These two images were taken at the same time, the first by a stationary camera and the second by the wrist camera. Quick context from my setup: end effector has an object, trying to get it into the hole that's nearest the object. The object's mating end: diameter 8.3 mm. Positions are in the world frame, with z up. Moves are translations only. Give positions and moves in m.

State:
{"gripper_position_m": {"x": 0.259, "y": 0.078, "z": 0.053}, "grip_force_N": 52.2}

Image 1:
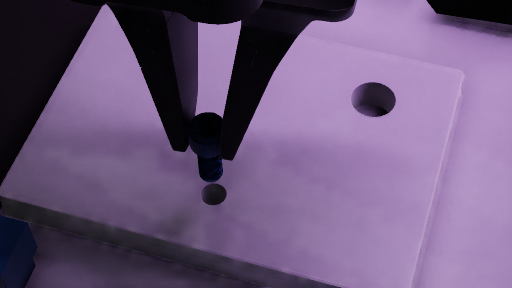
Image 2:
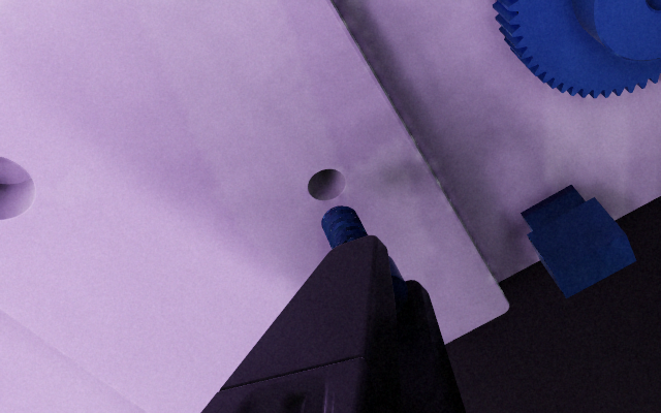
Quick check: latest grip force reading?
52.2 N
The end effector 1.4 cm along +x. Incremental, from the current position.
{"x": 0.014, "y": 0.000, "z": 0.000}
